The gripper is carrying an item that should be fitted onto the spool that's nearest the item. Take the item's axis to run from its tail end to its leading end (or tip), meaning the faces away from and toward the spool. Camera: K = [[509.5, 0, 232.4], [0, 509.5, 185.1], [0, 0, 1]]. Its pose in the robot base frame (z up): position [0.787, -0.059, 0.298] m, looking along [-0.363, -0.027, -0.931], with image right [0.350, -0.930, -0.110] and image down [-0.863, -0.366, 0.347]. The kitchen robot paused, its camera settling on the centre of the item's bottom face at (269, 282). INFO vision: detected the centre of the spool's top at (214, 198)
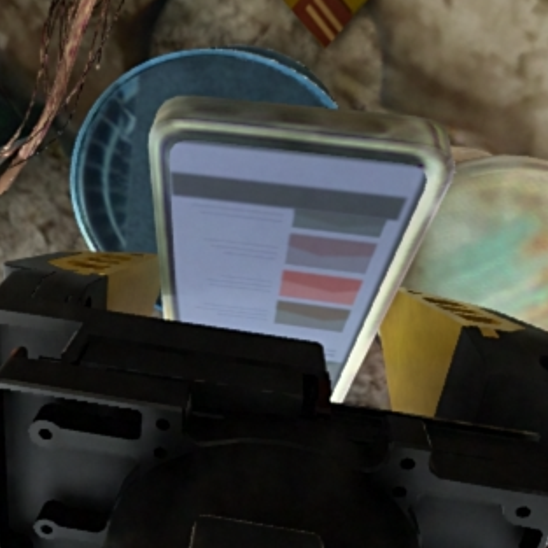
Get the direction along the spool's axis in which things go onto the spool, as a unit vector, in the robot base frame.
[0.00, 0.00, -1.00]
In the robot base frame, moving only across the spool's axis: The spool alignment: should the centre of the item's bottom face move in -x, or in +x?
+x
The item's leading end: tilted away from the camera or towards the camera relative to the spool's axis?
Towards
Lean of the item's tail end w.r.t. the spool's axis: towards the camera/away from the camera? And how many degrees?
26° away
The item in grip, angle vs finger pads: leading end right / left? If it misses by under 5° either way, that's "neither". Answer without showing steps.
neither
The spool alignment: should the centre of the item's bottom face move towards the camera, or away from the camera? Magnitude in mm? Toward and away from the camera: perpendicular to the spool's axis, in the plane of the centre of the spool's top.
12.0 mm towards
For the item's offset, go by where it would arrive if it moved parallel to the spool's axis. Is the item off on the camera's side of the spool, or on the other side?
the other side
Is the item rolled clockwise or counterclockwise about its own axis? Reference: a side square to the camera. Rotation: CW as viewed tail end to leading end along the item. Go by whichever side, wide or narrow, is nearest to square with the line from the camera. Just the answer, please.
Clockwise
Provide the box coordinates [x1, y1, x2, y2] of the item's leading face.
[144, 86, 459, 386]
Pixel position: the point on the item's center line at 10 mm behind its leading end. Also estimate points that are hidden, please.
(267, 306)
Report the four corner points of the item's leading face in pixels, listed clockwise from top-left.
(144, 86), (459, 121), (336, 386), (176, 362)
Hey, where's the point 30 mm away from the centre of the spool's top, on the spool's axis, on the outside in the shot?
(203, 226)
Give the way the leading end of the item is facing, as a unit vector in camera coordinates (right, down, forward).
[0.14, -0.72, 0.68]
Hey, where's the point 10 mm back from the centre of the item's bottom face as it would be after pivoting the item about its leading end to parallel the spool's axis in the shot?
(268, 297)
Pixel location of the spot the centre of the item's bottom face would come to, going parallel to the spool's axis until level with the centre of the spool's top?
(273, 236)
